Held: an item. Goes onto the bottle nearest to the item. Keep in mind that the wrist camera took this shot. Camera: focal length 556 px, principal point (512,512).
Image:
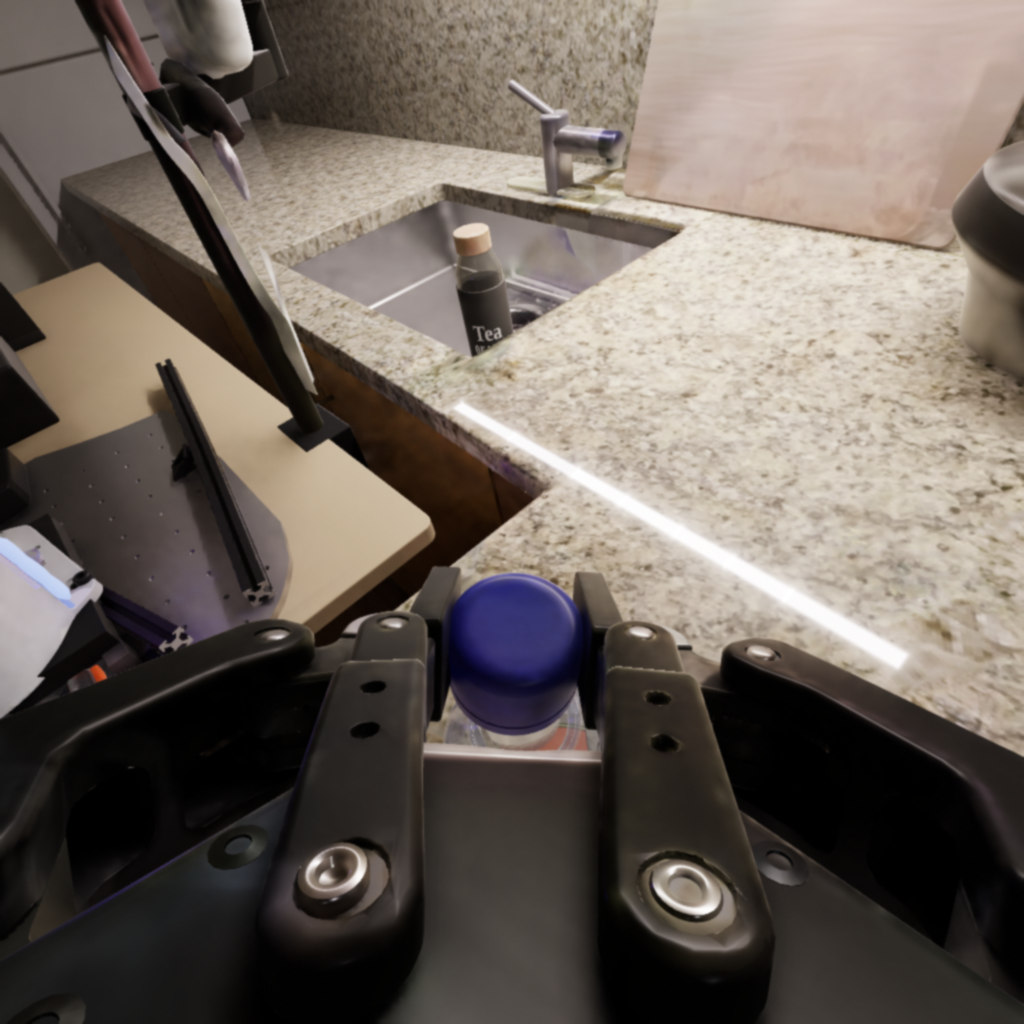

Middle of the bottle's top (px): (514,689)
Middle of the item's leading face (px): (513,671)
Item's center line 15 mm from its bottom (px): (514,640)
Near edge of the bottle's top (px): (528,735)
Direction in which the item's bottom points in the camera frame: [-0.02, 0.68, 0.73]
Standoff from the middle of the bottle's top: 13.8 mm
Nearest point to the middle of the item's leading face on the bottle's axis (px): (506,664)
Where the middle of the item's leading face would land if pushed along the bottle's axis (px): (521,697)

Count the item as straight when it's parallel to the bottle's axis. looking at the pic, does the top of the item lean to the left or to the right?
right

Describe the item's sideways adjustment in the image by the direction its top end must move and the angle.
Left, 9°

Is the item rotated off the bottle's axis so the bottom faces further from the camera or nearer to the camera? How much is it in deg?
3° further

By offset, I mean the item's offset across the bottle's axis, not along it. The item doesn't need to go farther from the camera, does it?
Yes, it does.

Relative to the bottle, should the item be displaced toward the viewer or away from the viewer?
Away from the viewer
